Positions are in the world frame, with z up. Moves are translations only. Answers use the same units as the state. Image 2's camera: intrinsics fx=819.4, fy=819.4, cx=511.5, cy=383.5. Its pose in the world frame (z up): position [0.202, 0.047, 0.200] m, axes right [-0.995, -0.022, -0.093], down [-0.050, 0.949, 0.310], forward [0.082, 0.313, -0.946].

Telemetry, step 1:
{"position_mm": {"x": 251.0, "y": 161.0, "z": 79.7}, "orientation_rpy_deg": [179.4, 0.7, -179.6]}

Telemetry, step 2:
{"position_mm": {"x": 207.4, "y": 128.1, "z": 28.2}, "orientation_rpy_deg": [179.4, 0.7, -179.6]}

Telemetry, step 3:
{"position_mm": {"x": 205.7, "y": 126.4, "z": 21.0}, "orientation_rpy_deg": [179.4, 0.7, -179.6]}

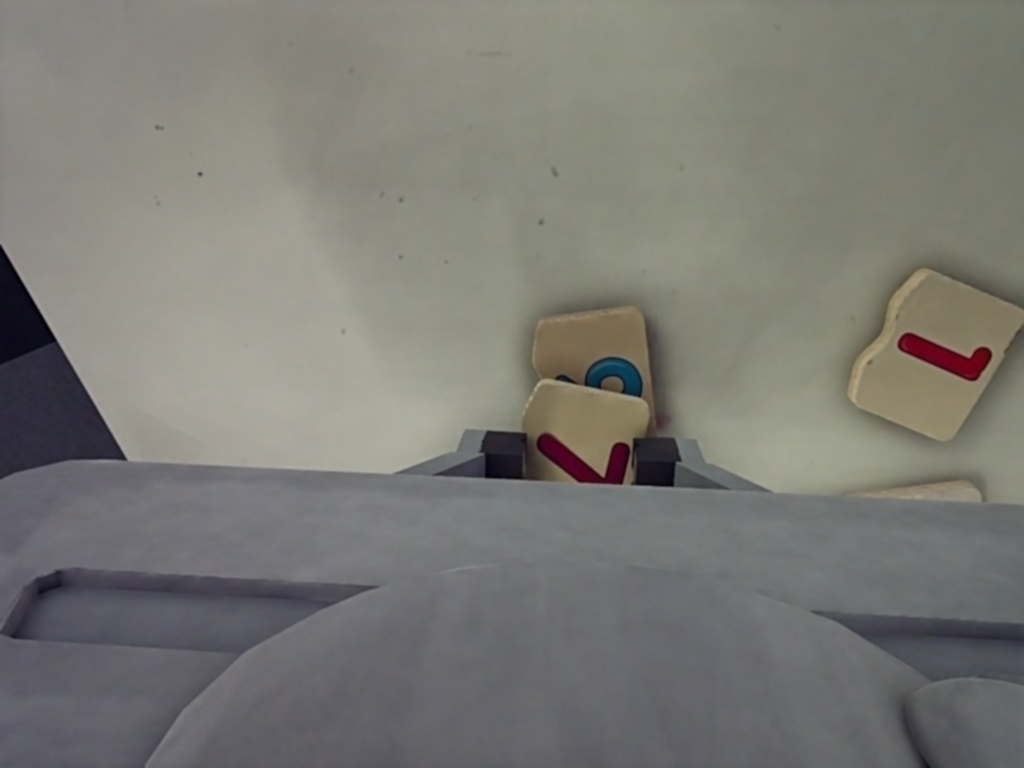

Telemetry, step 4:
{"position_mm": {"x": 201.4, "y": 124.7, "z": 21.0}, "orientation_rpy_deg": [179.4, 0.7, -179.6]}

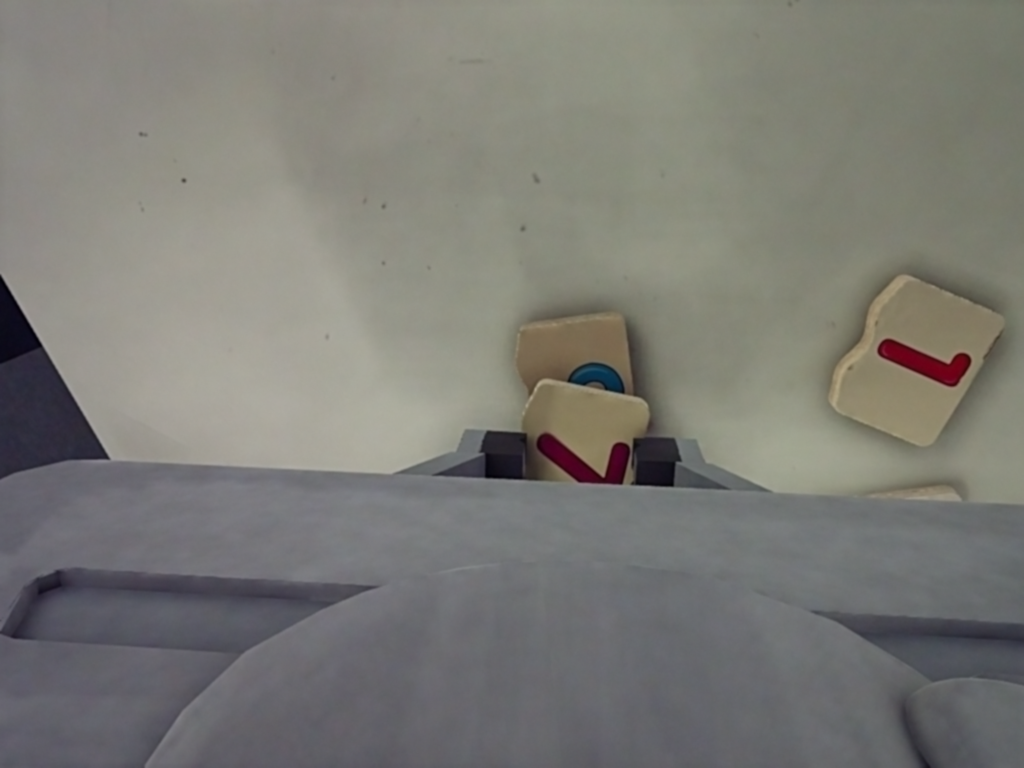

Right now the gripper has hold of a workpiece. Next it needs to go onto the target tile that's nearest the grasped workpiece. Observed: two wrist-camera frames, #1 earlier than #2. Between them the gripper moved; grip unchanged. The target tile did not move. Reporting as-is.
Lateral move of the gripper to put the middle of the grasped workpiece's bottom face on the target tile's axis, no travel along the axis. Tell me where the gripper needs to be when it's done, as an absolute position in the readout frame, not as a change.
{"x": 201.8, "y": 112.9, "z": 21.0}
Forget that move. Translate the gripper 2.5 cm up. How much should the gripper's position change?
{"x": 0.0, "y": 0.0, "z": 25.0}
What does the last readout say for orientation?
[179.4, 0.7, -179.6]
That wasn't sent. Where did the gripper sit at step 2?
{"x": 207.4, "y": 128.1, "z": 28.2}
